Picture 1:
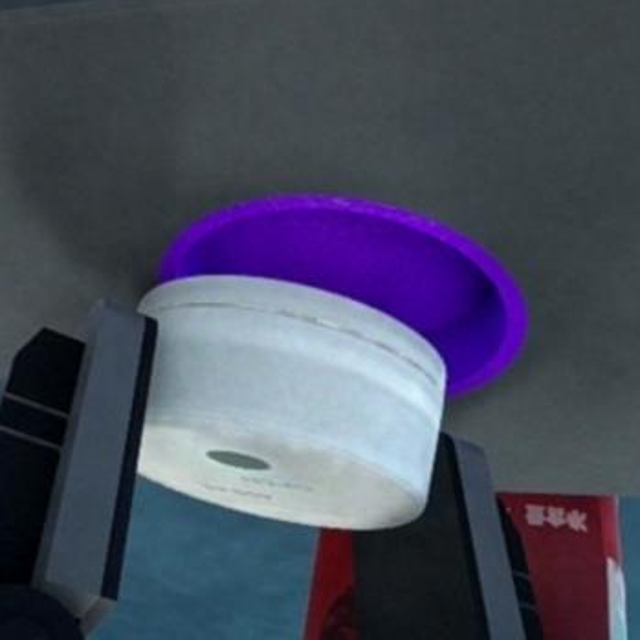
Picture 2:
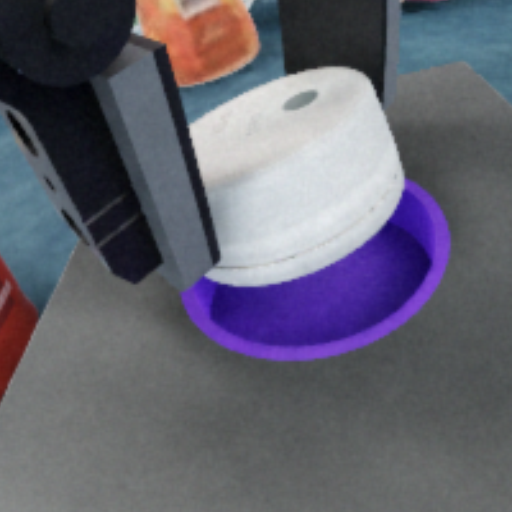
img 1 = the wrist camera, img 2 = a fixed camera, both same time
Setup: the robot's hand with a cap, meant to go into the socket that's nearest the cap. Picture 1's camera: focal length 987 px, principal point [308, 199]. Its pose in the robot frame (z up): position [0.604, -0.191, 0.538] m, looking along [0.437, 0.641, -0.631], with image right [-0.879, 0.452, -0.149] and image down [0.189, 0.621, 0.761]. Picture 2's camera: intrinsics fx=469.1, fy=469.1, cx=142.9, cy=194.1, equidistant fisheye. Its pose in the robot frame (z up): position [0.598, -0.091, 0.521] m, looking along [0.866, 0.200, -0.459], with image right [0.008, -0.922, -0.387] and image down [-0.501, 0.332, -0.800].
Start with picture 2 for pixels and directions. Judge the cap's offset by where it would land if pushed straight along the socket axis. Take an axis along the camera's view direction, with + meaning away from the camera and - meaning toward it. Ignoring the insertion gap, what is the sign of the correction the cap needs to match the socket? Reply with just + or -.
-
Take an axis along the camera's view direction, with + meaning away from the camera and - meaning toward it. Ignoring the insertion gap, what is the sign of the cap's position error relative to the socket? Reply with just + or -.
+
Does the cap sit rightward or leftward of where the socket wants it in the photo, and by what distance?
Leftward, 1.2 mm
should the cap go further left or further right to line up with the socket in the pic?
further right
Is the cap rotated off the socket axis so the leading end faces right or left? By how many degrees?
Right, 8°
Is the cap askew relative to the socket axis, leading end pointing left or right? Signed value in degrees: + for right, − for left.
8
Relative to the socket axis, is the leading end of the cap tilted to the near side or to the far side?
Near side
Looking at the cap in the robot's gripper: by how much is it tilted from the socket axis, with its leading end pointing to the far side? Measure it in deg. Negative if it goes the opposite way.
-7
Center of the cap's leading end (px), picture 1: [290, 347]
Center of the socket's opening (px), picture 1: [338, 314]
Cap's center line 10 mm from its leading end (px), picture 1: [273, 421]
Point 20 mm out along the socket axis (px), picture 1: [315, 458]
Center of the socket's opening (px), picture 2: [310, 244]
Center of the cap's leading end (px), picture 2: [293, 207]
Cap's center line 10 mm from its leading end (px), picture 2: [272, 159]
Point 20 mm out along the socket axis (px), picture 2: [283, 142]
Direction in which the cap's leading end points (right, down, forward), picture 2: [0.49, 0.81, 0.32]
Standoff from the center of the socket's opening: 3.7 mm
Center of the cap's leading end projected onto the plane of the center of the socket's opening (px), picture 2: [298, 223]
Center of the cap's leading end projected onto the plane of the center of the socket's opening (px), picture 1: [295, 323]
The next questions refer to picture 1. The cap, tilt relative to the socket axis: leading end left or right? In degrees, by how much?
Right, 3°
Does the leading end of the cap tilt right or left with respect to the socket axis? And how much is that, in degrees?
Right, 3°
